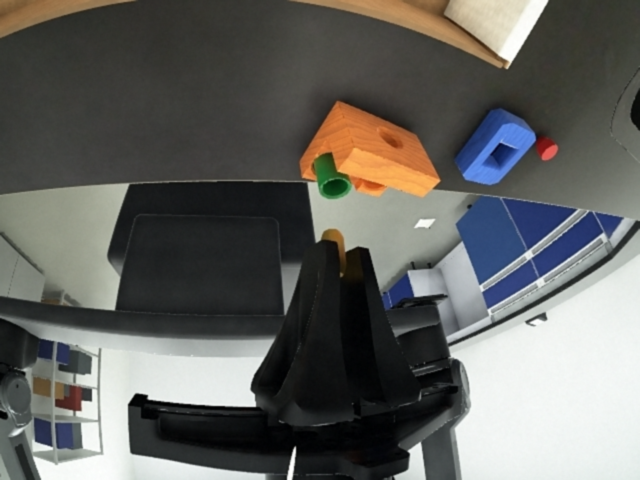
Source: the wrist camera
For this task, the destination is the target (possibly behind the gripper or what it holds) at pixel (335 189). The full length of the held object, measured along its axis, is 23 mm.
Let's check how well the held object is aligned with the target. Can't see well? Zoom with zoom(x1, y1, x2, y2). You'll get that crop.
zoom(260, 160, 370, 270)
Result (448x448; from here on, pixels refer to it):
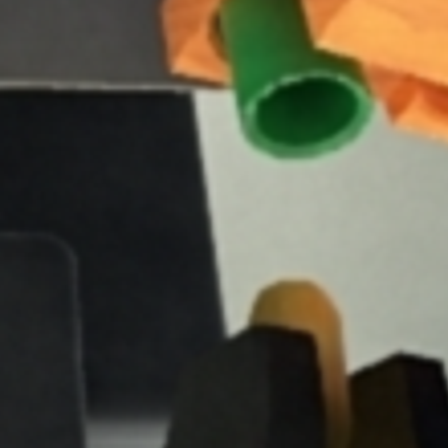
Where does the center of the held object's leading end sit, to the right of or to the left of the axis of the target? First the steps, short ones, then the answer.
Leading end at (290, 295), target at (308, 118)
Gap along the axis ≈ 25.4 mm
Pushed straight in, it lands at (258, 137)
Its miss has a component of 52.6 px to the left
Scale that way ≈ 7.48 px/mm
Offset = 52.6 / 7.48 = 7.0 mm
Answer: left
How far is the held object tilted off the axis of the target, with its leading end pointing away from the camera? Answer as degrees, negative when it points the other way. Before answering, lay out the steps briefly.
If it were straight, the held object would be seen about 59° from end-on
It's seen about 60° from end-on
Its rear end leans 60 - 59 = 1° further from the camera, so its leading end points nearer to the camera
Answer: -1
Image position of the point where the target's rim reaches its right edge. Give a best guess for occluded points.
(364, 106)
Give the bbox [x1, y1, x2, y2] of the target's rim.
[251, 79, 364, 155]
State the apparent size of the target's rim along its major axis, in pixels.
115 px
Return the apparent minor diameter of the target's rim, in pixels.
73 px
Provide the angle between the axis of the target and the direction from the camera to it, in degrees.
50°
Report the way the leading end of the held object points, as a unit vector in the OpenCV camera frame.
[-0.05, -0.88, 0.48]
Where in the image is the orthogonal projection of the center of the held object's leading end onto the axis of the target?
(345, 276)
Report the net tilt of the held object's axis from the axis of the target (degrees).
6°
